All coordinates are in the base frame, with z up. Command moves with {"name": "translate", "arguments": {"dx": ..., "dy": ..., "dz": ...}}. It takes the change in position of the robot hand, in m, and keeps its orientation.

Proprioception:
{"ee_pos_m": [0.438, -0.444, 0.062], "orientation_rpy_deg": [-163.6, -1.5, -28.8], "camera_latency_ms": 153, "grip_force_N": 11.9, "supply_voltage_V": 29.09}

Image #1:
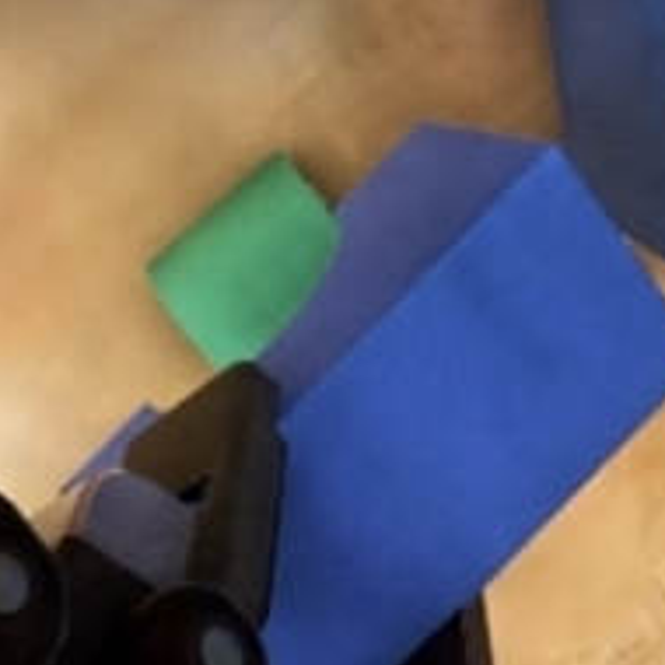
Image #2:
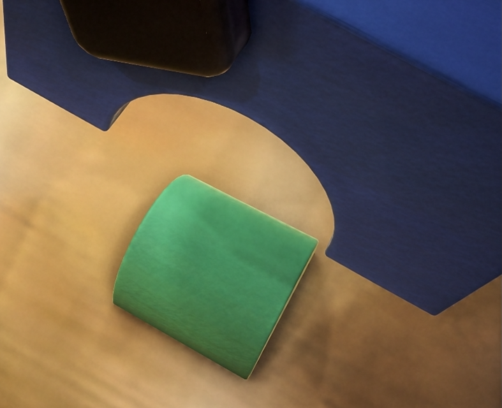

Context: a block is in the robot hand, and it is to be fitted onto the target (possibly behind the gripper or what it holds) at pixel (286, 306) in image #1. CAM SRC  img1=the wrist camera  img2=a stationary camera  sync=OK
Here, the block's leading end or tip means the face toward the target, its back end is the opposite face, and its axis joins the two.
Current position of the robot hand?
[0.438, -0.444, 0.062]
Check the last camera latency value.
153 ms
